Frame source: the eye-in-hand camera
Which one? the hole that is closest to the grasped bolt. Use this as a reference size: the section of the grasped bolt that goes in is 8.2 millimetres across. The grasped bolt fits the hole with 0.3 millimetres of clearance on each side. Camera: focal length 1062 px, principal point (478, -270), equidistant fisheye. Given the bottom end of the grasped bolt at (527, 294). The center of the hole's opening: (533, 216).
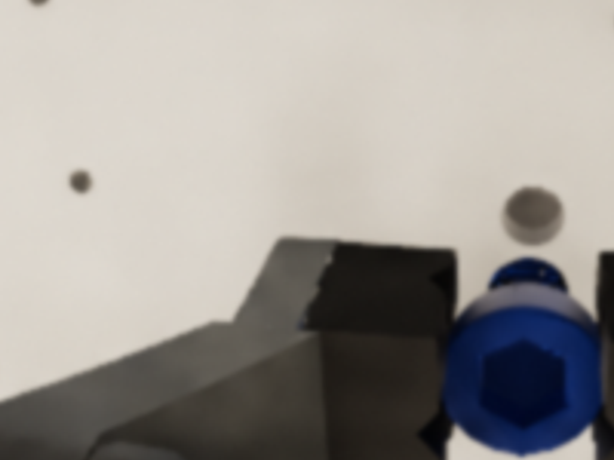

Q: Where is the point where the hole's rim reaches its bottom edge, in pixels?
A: (532, 245)
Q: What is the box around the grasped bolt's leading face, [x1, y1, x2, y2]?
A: [486, 256, 569, 332]
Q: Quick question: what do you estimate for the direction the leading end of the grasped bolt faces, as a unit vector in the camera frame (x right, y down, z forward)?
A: [0.06, 0.27, 0.96]
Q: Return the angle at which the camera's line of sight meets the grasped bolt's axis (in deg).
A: 15°
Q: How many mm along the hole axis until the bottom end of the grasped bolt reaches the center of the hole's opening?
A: Unclear when looking along the axis: roughly 35 to 52 mm. A look from the side would settle it.
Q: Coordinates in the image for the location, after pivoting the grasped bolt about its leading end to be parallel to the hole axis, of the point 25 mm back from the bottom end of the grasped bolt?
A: (524, 391)
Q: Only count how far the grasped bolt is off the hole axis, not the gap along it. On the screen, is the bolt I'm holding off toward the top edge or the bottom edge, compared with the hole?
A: top
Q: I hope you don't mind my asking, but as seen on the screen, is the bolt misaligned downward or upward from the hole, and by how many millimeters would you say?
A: Upward, 4.0 mm
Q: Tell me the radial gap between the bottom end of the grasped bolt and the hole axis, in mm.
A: 4.0 mm
